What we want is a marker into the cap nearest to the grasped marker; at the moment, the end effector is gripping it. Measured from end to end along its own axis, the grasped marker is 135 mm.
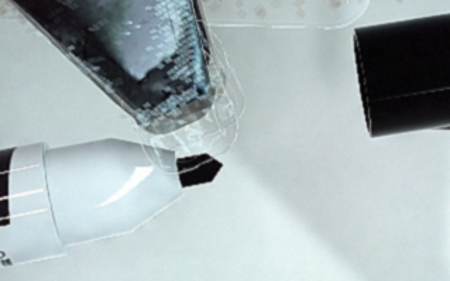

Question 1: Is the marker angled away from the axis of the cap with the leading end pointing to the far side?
No

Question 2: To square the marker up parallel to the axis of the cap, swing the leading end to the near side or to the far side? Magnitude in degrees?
6° to the far side

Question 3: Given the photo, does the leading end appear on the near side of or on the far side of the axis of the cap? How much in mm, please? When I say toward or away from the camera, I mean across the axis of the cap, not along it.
Hard to tell from this view: probably between 8.0 mm to the near side and 6.0 mm to the far side. A closer look or another angle would help.

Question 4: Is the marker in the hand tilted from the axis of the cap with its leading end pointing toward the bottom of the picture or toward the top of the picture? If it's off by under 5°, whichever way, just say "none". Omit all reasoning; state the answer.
none

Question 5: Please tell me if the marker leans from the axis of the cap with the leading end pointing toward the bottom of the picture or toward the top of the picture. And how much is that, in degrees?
2° up

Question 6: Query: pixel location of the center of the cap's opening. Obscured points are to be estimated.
(361, 83)

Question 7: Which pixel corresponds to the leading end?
(223, 164)

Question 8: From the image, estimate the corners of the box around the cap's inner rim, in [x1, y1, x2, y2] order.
[353, 33, 370, 133]

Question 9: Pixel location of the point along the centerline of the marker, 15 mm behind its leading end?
(114, 186)

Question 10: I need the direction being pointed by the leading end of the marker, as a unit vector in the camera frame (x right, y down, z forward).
[0.98, -0.19, -0.04]

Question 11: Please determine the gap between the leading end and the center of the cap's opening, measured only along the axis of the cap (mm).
20.0

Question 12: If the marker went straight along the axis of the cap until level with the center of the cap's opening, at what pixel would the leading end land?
(370, 141)
